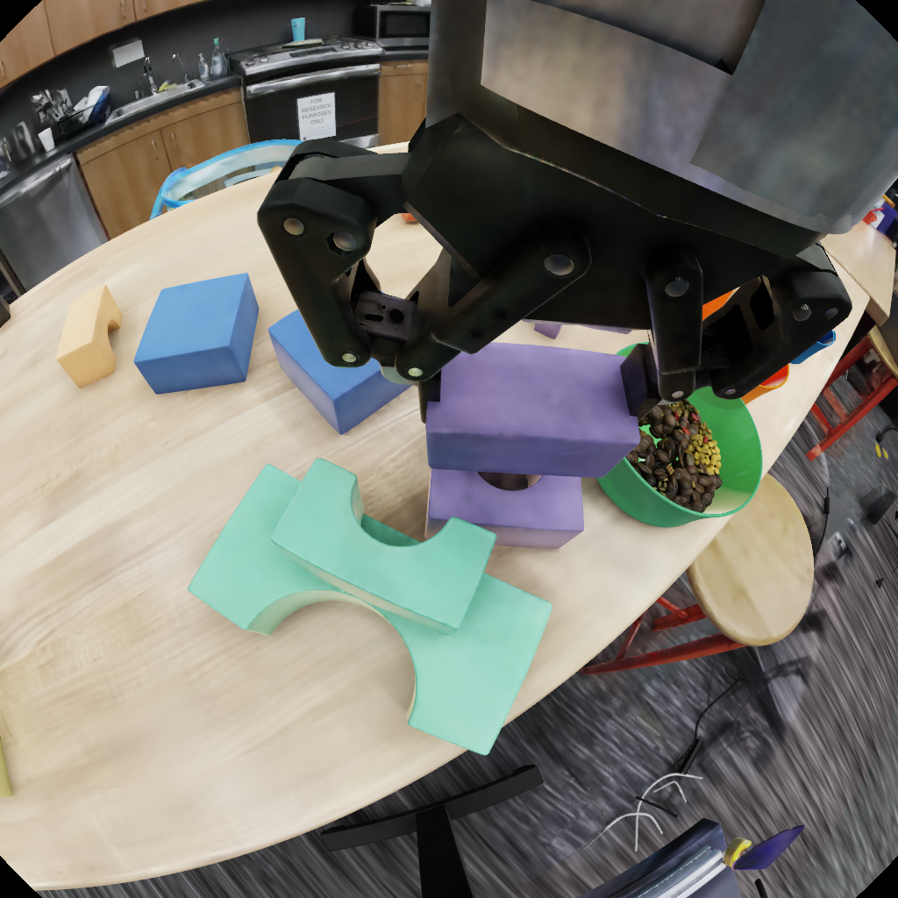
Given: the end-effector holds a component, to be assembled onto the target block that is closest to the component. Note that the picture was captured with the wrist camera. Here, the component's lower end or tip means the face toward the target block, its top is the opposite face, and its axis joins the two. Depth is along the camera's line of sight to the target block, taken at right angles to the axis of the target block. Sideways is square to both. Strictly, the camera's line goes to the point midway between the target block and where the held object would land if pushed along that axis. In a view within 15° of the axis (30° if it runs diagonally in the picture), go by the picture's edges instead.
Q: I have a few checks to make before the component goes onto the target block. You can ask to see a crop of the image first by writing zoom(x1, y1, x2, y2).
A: zoom(290, 260, 600, 570)
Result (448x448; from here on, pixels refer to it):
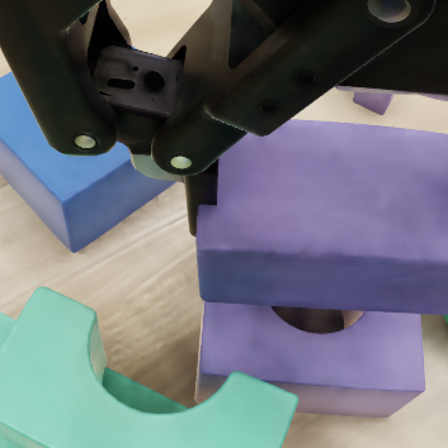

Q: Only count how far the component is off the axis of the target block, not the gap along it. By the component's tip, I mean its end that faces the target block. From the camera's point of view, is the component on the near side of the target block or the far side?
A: The near side.

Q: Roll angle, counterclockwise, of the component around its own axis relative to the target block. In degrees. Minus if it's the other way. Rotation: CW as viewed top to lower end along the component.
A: +2

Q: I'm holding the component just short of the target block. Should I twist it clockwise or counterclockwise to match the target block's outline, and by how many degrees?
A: Clockwise, 2 degrees.

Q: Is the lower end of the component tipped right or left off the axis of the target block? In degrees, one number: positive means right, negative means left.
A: 0

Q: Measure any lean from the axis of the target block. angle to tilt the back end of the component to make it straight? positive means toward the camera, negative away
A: -6°

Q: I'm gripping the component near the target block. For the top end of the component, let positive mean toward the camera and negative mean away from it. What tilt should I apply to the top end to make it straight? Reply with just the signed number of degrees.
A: -6

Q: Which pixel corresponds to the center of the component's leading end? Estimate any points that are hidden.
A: (331, 249)

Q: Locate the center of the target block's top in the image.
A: (317, 280)

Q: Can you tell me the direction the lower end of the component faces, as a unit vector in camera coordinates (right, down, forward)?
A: [-0.04, 0.39, 0.92]

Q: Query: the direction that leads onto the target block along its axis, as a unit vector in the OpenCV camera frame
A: [-0.10, 0.48, 0.87]

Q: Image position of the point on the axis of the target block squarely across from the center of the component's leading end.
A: (338, 235)

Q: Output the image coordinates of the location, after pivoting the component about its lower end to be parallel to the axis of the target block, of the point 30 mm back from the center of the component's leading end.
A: (358, 190)

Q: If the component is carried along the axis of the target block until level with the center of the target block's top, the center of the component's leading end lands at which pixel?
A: (310, 294)

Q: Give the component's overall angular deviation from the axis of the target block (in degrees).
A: 6 degrees
